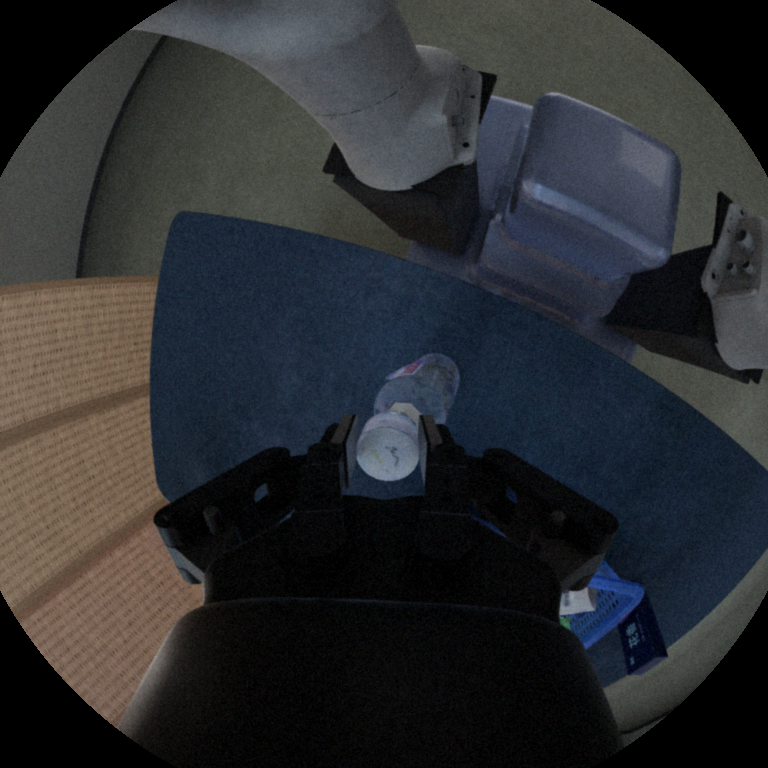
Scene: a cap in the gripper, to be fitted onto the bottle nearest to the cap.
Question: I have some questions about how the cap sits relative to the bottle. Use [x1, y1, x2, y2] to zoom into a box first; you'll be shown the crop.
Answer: [350, 380, 450, 480]
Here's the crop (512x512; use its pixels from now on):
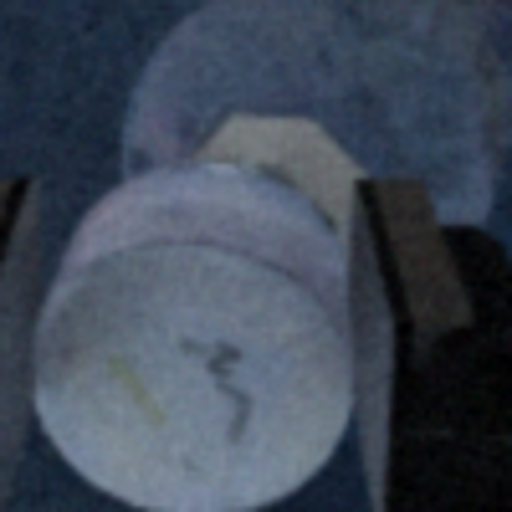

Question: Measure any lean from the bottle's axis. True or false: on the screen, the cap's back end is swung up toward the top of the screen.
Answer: False

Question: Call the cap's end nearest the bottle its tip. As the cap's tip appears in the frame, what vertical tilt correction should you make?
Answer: Tip tilted down

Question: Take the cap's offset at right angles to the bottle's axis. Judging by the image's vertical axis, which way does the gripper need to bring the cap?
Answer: Down

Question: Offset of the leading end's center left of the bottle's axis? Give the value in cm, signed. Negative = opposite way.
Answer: -0.08

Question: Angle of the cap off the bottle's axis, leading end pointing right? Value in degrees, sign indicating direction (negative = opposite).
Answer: -12

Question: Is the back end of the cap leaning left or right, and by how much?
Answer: Right, 12°

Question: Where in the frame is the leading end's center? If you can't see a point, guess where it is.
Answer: [208, 293]

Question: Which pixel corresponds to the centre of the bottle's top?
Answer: [235, 260]

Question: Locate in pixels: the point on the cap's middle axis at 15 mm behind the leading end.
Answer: [195, 358]

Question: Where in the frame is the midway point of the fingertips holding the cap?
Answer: [193, 291]

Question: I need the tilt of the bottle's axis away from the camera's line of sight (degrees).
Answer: 27

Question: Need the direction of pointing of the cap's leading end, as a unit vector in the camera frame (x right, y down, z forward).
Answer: [0.11, -0.29, 0.95]

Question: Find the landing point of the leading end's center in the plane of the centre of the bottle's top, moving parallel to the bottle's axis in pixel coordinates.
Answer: [241, 248]

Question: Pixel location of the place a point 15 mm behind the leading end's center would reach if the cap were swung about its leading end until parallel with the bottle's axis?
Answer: [165, 348]

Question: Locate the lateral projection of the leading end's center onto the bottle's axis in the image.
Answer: [201, 305]
